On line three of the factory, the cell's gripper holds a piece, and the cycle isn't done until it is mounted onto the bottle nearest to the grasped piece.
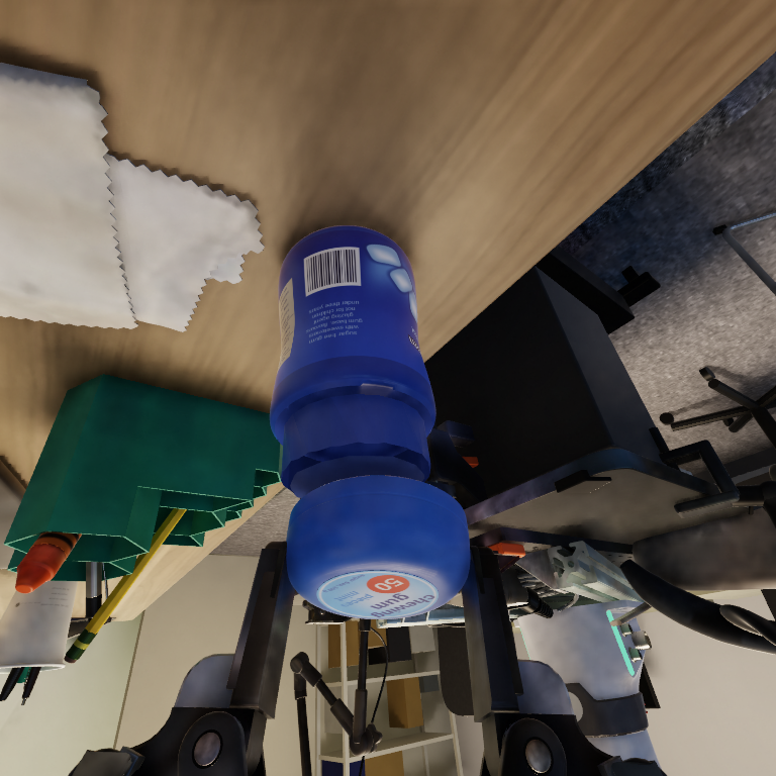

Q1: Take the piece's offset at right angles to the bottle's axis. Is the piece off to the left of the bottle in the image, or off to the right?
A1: It's off to the right.
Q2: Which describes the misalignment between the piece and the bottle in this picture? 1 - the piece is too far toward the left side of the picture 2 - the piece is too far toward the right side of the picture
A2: 2
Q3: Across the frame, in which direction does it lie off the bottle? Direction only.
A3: right
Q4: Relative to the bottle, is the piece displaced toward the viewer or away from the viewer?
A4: Away from the viewer
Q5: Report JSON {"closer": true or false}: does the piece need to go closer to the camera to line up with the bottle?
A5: {"closer": true}
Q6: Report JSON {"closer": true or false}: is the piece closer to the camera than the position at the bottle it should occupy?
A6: {"closer": false}
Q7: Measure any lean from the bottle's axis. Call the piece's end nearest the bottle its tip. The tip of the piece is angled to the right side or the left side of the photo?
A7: It is angled to the right side.
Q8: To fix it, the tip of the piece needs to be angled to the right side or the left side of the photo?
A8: It needs to be angled to the left side.
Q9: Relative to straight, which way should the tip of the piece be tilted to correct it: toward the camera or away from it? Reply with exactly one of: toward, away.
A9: toward
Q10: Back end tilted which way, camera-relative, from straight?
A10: Toward the camera.
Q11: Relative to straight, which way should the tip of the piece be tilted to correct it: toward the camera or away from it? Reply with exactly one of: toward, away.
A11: toward
